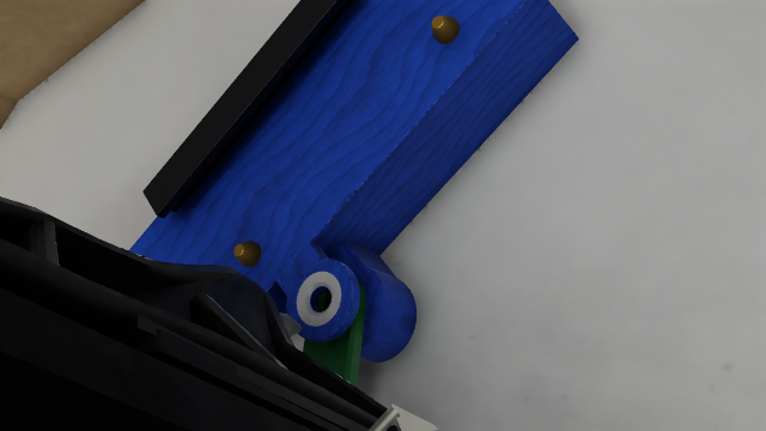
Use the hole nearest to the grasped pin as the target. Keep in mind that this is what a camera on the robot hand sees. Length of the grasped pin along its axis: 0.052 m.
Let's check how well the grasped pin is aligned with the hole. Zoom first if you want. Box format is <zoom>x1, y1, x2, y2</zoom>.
<zoom>240, 270, 390, 420</zoom>
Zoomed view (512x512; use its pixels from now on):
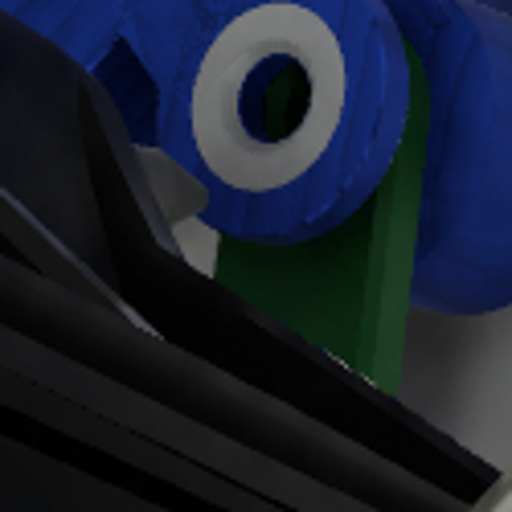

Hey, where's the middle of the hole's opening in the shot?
(266, 95)

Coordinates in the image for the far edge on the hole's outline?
(228, 85)

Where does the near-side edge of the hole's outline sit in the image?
(305, 107)

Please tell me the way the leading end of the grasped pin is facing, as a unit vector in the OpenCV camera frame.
[0.51, 0.19, 0.84]

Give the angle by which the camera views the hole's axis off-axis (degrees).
39°

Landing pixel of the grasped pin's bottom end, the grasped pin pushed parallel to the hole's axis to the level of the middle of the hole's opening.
(254, 214)

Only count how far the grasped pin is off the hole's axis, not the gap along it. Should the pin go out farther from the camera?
Yes

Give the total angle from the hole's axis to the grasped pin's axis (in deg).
6°
